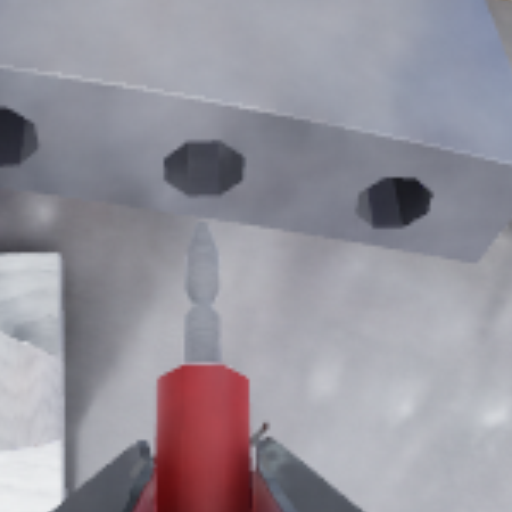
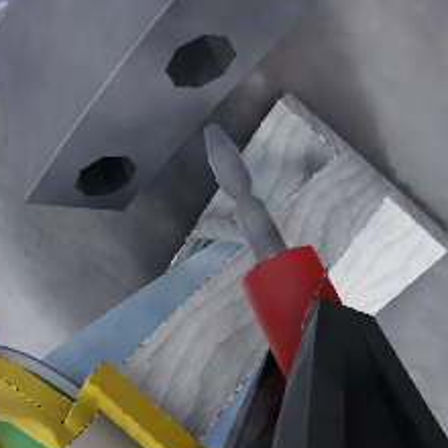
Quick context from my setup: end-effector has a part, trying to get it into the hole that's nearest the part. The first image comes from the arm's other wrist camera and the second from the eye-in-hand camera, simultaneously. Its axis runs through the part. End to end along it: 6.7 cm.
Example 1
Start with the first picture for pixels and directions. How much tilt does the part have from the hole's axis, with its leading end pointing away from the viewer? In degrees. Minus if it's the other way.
-0.5
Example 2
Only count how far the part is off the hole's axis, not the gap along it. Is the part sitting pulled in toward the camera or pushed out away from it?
Pulled in toward the camera, 5 mm.
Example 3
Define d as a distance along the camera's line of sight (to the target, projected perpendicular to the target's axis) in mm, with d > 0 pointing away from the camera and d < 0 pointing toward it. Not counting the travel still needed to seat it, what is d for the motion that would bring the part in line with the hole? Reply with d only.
5
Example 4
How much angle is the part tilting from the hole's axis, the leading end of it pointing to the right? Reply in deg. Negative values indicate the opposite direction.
0.9
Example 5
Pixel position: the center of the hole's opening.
(204, 169)
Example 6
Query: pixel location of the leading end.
(202, 225)
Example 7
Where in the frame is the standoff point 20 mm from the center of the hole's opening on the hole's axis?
(206, 250)
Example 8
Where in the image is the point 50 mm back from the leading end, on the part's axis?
(203, 491)
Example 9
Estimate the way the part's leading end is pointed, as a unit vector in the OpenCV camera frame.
[0.01, -0.84, 0.55]
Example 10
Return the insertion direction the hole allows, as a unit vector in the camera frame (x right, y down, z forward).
[-0.01, -0.83, 0.56]
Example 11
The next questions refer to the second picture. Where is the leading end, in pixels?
(210, 127)
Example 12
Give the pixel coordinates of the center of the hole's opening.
(201, 62)
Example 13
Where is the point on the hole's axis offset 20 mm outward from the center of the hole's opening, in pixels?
(235, 130)
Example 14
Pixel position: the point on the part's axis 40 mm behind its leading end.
(297, 306)
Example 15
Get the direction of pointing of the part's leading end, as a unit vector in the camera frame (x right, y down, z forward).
[-0.47, -0.83, 0.29]
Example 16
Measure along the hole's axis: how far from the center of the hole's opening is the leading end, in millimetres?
18 mm
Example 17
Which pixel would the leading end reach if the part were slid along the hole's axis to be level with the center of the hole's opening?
(180, 63)
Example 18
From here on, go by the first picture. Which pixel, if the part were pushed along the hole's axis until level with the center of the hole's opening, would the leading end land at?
(200, 151)
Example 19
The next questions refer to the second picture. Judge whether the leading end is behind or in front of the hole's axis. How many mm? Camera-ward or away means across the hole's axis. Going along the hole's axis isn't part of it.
In front, 3 mm
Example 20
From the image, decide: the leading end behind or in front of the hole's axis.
In front
